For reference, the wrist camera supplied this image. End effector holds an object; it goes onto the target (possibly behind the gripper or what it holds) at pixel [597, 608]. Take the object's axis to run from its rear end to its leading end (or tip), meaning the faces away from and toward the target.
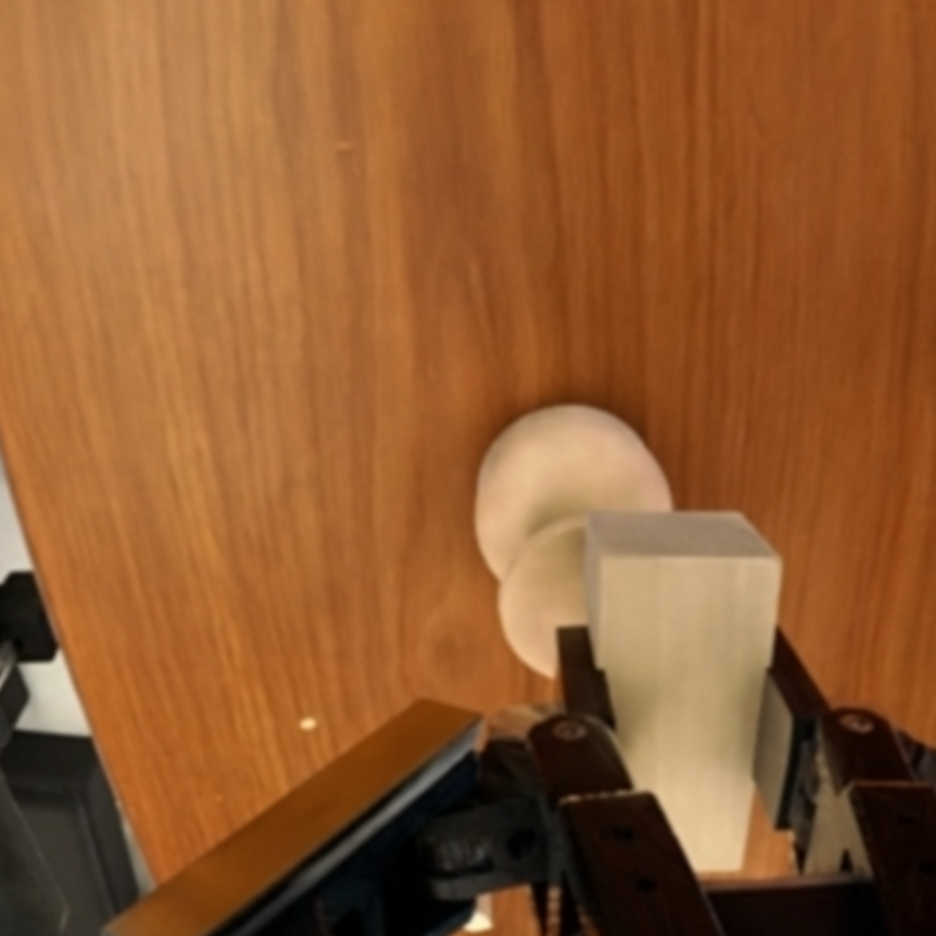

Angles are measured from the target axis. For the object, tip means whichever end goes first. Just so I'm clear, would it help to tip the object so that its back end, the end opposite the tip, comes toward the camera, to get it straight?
No
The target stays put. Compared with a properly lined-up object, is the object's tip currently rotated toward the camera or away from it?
The tip is rotated 13° away from the camera.
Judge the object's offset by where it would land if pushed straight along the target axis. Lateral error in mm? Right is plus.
8.2 mm
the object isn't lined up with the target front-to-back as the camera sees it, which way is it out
back, away from the camera
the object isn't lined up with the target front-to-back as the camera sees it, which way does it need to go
forward, toward the camera
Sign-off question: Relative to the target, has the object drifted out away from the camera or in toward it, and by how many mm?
Out away from the camera, 4.8 mm
